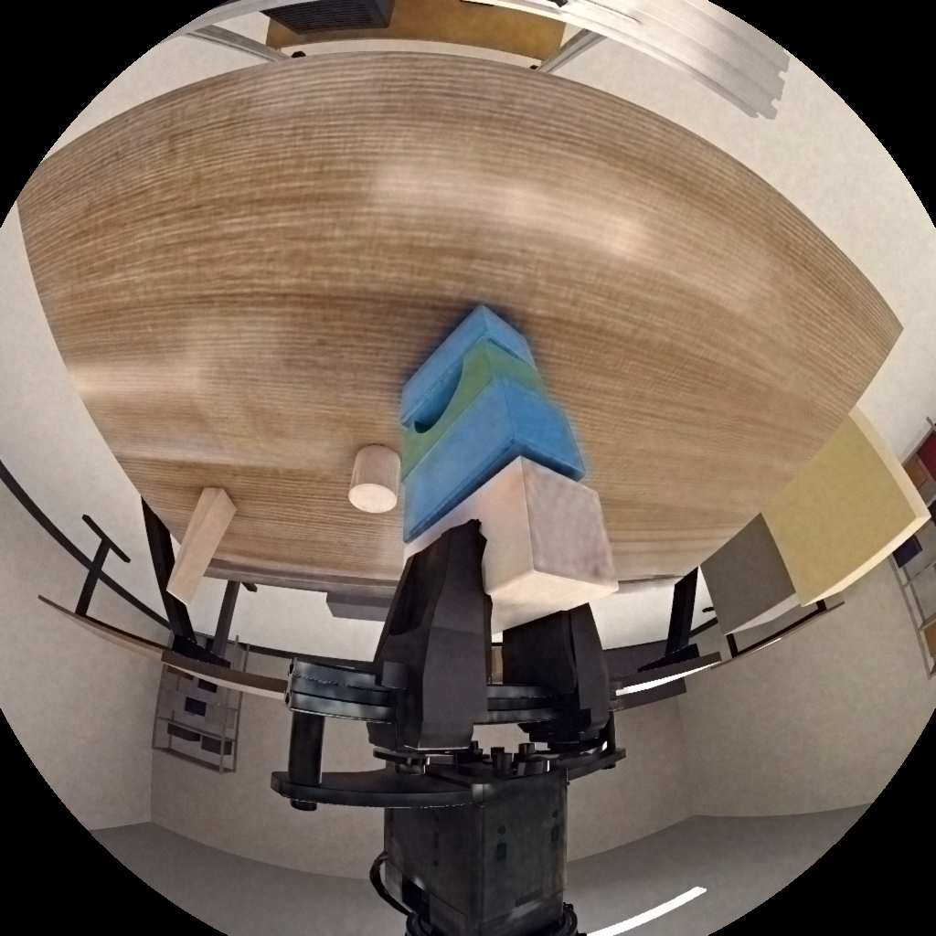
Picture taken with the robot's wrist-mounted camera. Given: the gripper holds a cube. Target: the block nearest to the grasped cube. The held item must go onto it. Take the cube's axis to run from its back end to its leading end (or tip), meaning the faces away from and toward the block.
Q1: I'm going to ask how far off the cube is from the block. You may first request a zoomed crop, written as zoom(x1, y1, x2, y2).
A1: zoom(380, 320, 730, 670)
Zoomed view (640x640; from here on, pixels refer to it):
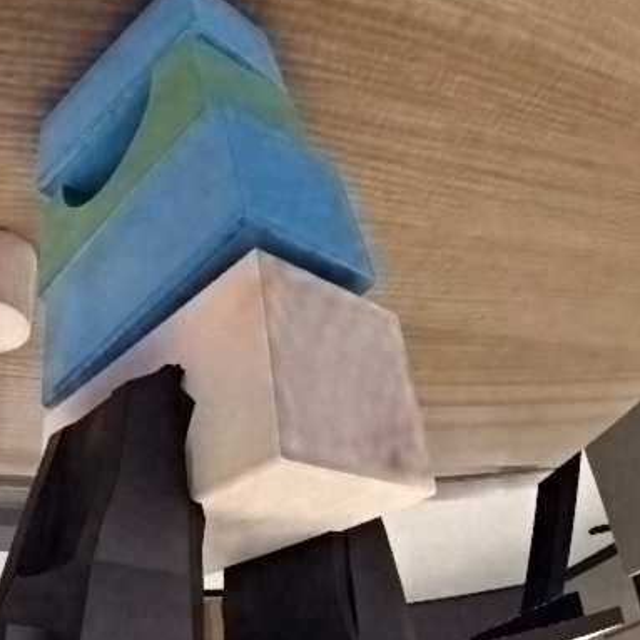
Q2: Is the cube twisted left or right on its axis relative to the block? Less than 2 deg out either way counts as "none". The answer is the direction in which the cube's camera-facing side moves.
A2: none
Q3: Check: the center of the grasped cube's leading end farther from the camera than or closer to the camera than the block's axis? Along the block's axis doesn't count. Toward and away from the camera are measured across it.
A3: Closer
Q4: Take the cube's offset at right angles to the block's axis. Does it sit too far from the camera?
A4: No.
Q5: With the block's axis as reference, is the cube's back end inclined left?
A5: Yes
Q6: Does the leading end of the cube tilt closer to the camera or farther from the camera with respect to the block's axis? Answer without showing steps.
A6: Closer
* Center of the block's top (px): [194, 355]
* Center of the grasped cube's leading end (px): [203, 372]
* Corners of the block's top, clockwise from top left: [37, 408], [244, 212], [383, 285], [162, 443]
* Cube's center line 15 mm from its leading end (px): [207, 454]
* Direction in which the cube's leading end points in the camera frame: [-0.01, -0.78, 0.62]
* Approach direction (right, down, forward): [-0.04, -0.75, 0.66]
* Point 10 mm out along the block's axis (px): [198, 405]
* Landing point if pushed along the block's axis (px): [201, 349]
